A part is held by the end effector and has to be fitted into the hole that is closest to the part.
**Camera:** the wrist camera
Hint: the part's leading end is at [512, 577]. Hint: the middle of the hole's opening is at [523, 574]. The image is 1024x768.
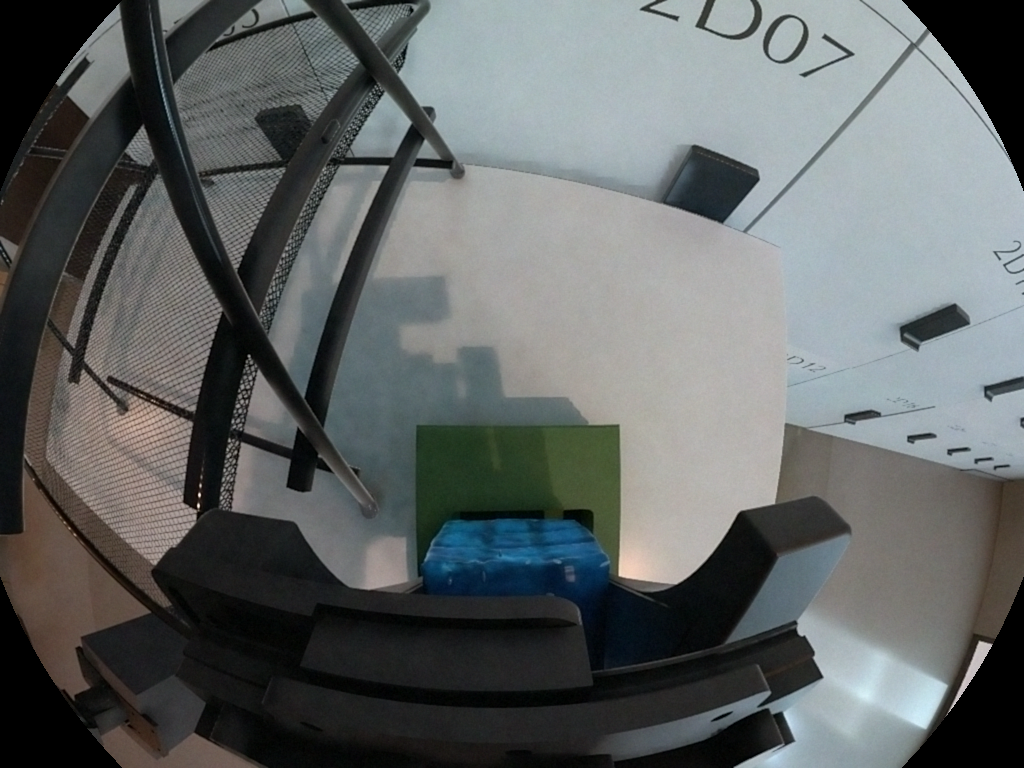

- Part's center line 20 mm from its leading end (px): [513, 593]
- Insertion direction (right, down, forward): [-0.01, 0.18, 0.98]
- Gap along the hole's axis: 3 mm
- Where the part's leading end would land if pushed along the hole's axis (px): [512, 575]
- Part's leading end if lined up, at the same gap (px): [523, 576]
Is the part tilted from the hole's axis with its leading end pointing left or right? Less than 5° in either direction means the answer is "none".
none
